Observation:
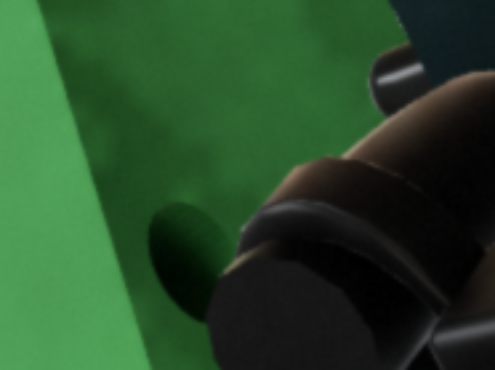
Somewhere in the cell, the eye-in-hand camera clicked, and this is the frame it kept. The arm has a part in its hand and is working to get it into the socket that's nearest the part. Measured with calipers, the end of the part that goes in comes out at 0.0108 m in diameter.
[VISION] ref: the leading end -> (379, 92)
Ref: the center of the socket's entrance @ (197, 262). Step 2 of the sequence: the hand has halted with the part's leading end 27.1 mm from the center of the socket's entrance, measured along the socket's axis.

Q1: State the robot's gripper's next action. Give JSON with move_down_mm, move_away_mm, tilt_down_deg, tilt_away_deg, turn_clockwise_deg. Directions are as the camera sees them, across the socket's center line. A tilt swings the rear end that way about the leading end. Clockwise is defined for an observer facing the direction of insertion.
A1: {"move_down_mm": 3.9, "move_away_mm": -2.9, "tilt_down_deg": -13, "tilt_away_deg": 1, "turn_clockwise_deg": 0}
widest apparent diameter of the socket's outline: 133 px
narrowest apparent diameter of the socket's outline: 81 px
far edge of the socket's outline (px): (229, 239)
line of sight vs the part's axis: 59 degrees
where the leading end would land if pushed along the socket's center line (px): (191, 220)
